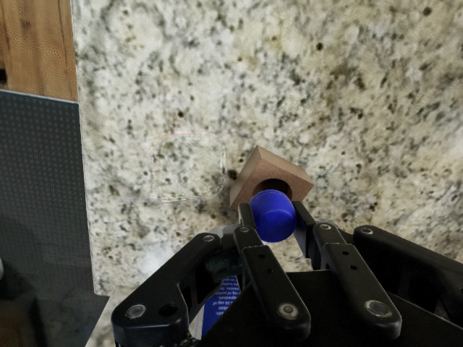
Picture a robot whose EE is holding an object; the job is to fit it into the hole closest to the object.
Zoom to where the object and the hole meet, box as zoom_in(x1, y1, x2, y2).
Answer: zoom_in(200, 150, 310, 260)
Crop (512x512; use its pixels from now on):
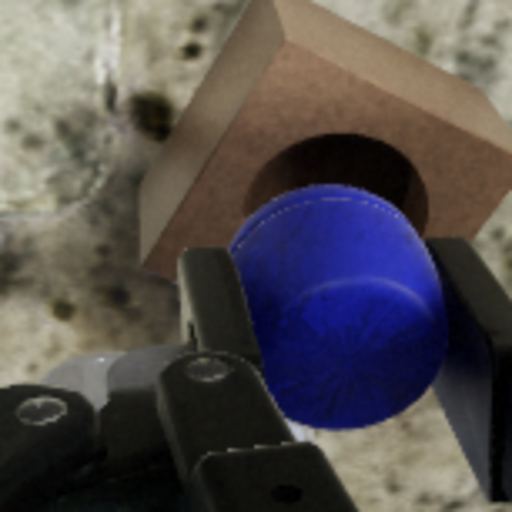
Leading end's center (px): x=319, y=264
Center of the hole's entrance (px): x=334, y=216
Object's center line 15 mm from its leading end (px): x=336, y=323
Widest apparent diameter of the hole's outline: 189 px
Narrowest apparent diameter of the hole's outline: 160 px
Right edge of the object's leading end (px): x=414, y=237
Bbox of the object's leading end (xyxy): [223, 180, 415, 343]
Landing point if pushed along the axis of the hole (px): x=300, y=196
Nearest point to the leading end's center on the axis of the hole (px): x=357, y=287

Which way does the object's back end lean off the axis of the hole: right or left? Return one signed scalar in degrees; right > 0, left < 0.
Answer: 0

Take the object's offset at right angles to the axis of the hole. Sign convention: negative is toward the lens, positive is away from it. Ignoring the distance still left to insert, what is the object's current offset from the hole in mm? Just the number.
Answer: -5.9

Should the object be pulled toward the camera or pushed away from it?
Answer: pushed
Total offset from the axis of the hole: 7.4 mm
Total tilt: 1 deg
